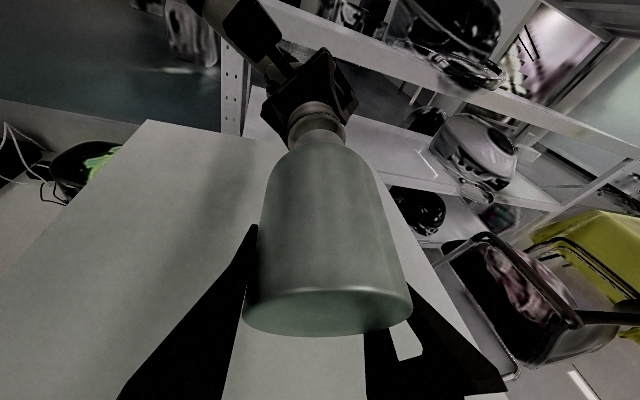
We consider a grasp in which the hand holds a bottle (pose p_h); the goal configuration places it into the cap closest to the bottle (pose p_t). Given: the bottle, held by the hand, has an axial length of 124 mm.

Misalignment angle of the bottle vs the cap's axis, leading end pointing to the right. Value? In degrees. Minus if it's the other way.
6
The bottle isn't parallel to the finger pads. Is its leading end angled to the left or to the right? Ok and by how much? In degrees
1 degree right
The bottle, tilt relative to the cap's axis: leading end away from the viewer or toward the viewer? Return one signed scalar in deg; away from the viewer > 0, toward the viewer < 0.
-2
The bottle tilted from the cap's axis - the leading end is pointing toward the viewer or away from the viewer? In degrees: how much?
2 degrees toward
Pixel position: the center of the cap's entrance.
(317,142)
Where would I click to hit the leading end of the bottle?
(319,152)
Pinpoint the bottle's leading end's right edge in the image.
(344,148)
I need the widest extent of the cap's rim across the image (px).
54
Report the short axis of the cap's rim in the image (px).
48
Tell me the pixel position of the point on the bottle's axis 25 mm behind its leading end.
(320,172)
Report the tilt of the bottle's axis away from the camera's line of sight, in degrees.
35
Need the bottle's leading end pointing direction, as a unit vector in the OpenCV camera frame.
[-0.03, -0.74, 0.68]
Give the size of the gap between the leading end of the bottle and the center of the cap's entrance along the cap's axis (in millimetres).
16
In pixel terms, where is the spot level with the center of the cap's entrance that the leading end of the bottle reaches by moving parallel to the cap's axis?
(317,142)
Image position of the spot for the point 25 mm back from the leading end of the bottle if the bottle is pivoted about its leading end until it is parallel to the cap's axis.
(323,170)
